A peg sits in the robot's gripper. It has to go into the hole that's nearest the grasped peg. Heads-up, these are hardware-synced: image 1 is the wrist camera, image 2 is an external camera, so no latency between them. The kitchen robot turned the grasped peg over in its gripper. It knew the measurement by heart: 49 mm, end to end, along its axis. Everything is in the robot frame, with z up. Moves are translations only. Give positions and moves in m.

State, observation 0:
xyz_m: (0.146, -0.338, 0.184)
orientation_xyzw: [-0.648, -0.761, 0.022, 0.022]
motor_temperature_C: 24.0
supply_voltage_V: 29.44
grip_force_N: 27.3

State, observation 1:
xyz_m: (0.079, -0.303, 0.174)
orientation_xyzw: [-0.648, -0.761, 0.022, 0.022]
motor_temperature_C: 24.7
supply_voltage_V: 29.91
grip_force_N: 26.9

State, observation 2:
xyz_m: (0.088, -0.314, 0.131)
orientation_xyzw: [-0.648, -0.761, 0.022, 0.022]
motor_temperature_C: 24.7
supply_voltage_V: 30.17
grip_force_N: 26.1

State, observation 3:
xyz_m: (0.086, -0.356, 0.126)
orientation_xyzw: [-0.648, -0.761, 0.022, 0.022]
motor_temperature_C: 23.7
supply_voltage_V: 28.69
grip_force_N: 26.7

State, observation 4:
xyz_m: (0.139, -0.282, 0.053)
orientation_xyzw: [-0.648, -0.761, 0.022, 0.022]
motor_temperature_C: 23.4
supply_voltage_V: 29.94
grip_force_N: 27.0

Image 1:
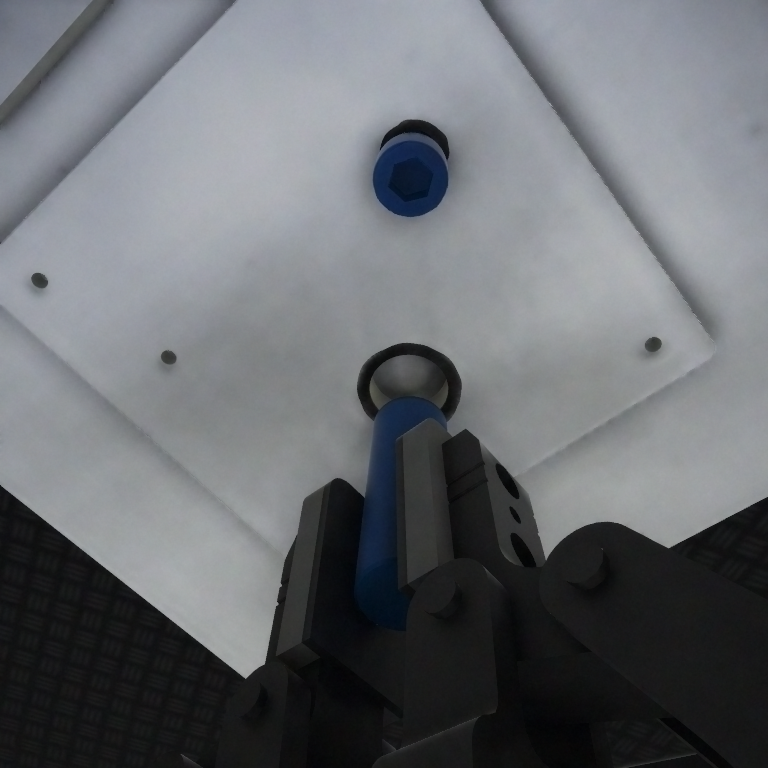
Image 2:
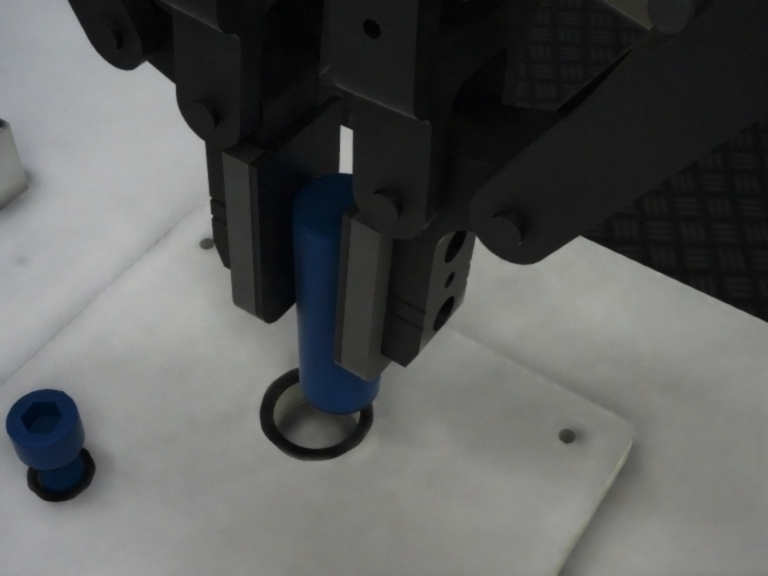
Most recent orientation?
[-0.648, -0.761, 0.022, 0.022]
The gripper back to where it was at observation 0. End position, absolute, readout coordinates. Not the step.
(0.146, -0.338, 0.184)
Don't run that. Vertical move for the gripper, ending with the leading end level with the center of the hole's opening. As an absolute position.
(0.139, -0.282, 0.046)
